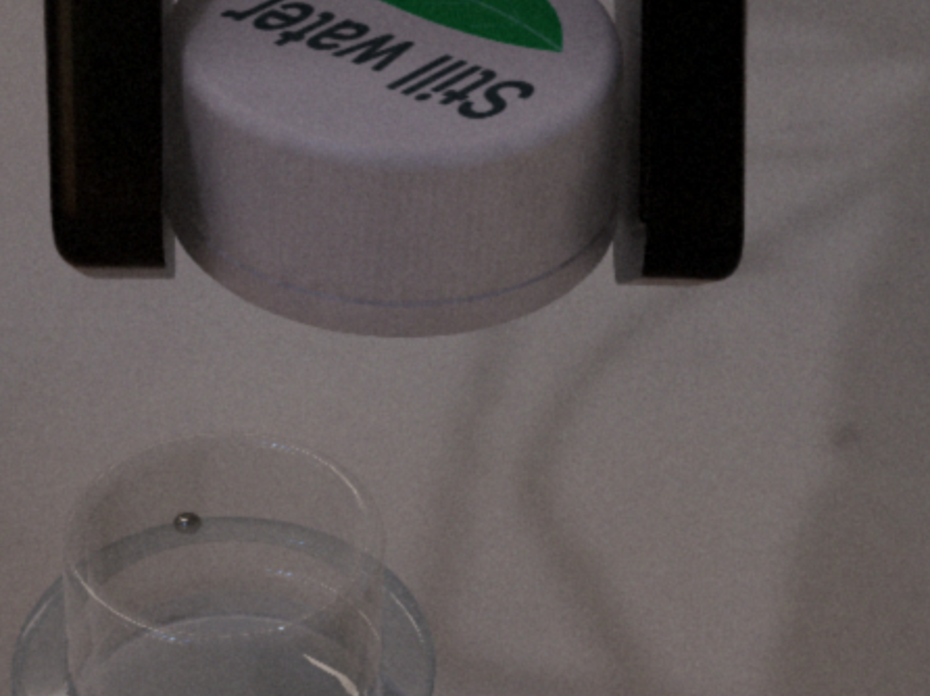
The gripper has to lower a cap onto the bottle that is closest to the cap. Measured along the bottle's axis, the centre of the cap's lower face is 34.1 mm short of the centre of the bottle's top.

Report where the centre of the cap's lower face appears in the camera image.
(396, 201)
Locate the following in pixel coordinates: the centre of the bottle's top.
(225, 531)
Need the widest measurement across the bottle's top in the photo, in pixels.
326 px
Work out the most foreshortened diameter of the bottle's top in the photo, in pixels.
220 px
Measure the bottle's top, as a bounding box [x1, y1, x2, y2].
[60, 425, 386, 647]
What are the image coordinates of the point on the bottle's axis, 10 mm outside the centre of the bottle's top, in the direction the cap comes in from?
(224, 442)
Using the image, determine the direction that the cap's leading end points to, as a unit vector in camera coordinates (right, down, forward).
[-0.17, 0.74, 0.65]
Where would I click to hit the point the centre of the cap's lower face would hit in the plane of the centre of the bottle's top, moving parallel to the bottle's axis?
(384, 522)
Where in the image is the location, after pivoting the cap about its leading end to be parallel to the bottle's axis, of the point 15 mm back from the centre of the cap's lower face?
(402, 35)
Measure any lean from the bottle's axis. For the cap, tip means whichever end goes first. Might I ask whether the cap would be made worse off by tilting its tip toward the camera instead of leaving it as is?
Yes
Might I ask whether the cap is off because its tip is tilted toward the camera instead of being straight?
Yes
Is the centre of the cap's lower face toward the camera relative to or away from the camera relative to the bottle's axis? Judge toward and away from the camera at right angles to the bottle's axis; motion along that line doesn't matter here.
Away
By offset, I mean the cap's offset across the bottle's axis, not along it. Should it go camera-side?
Yes.
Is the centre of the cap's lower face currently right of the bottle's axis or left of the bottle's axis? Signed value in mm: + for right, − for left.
12.6
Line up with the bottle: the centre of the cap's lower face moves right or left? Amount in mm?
Left, 12.6 mm
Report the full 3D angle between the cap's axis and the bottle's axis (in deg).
2°
